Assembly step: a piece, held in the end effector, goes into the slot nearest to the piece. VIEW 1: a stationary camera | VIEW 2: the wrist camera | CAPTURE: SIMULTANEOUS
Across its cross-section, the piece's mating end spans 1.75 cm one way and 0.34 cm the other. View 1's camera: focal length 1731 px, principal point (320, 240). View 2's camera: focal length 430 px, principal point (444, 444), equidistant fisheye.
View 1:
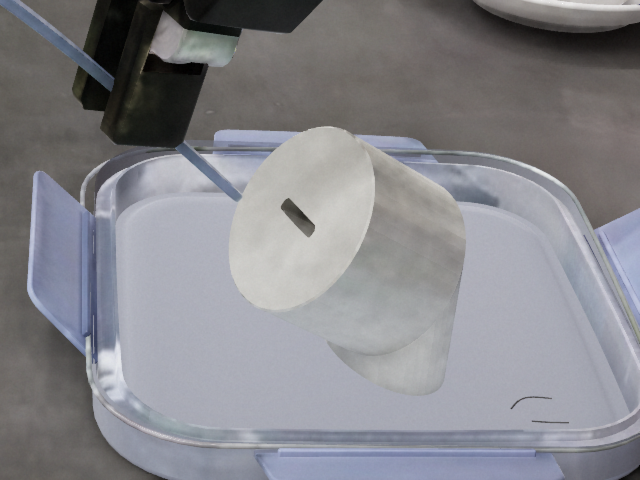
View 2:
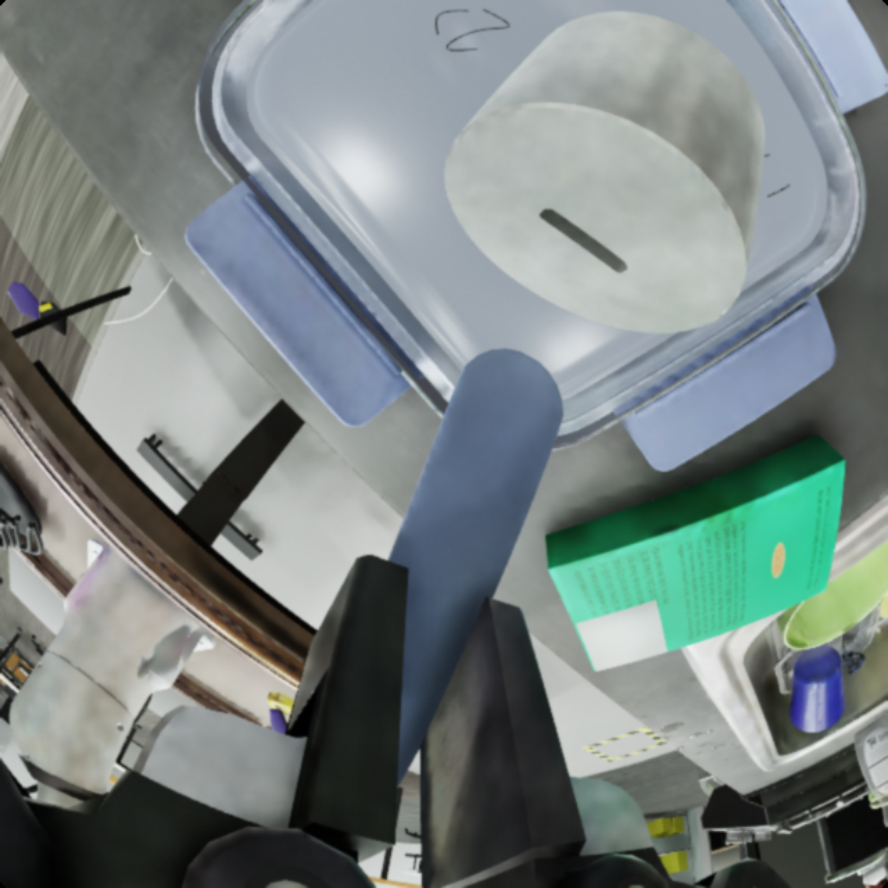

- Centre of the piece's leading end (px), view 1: (234, 193)
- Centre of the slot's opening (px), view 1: (297, 217)
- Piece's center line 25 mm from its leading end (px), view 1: (180, 148)
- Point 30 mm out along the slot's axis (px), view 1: (223, 178)
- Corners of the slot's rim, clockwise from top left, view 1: (287, 196), (317, 227), (308, 239), (279, 207)
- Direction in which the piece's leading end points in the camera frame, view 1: [0.53, 0.45, 0.72]
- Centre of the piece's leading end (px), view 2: (527, 357)
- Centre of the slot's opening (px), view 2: (585, 240)
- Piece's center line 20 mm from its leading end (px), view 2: (483, 472)
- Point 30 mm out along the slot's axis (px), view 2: (513, 384)
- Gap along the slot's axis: 24.3 mm
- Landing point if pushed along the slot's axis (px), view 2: (582, 247)
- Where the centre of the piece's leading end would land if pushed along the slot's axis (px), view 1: (294, 224)
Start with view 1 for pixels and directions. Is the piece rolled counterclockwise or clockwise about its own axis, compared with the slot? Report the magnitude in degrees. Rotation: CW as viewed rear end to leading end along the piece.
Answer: Counterclockwise, 1 degree
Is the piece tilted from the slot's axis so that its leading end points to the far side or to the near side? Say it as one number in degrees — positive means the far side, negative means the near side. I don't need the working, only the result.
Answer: 6
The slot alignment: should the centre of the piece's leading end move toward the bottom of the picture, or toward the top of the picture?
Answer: Up
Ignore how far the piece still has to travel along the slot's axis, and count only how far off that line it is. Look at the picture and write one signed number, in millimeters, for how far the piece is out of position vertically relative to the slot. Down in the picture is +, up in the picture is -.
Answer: +2.1 mm
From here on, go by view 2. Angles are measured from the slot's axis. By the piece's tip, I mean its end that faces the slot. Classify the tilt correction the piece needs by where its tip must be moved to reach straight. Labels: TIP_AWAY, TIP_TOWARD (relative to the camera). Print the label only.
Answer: TIP_TOWARD
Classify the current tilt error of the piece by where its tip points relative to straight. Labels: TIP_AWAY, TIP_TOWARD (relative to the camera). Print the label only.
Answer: TIP_AWAY
